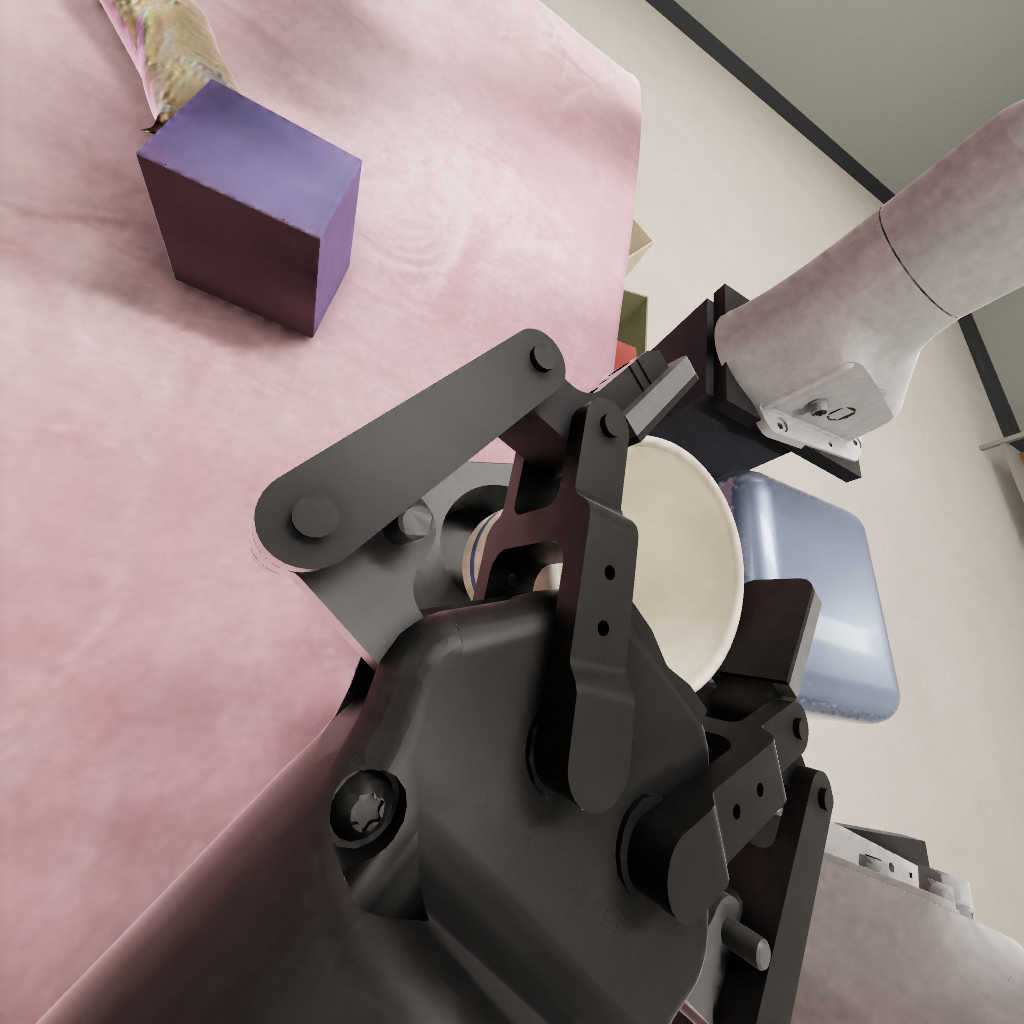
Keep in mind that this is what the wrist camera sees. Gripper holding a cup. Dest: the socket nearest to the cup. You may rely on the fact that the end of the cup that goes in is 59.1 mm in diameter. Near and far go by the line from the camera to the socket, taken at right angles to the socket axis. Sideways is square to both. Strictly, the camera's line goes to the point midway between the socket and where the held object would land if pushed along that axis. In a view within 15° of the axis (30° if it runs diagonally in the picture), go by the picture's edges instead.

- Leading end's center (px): [515, 566]
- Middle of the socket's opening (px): [503, 545]
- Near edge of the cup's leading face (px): [467, 593]
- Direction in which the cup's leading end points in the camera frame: [-0.47, 0.12, 0.87]
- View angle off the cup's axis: 29 deg
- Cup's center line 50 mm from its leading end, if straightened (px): [574, 538]
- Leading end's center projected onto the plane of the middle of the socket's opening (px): [506, 570]
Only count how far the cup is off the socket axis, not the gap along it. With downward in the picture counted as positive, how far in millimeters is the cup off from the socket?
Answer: +11 mm
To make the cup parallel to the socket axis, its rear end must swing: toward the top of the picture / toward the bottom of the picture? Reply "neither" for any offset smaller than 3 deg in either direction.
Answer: Up
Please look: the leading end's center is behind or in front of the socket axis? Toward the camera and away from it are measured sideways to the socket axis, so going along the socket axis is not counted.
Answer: In front
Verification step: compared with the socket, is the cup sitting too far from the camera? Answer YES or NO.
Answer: NO
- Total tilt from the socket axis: 12 deg
